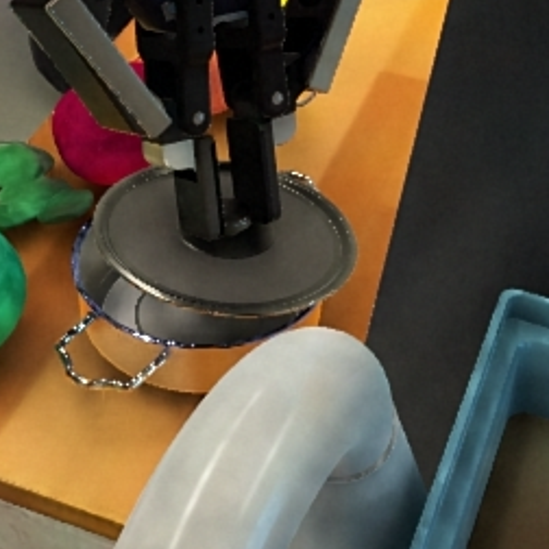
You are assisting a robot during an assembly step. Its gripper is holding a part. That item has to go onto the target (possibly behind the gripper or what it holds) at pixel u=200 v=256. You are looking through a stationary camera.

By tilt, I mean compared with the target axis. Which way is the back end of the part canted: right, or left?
It's canted right.
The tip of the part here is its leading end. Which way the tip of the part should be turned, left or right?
It should be turned to the right.
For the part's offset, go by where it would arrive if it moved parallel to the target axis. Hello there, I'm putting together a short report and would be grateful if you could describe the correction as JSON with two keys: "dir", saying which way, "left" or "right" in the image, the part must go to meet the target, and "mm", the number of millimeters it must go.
{"dir": "left", "mm": 8.5}
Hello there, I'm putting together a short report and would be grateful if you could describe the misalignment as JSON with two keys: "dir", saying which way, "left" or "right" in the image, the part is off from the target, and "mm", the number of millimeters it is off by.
{"dir": "right", "mm": 8.5}
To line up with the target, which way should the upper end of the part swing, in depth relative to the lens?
Toward the lens
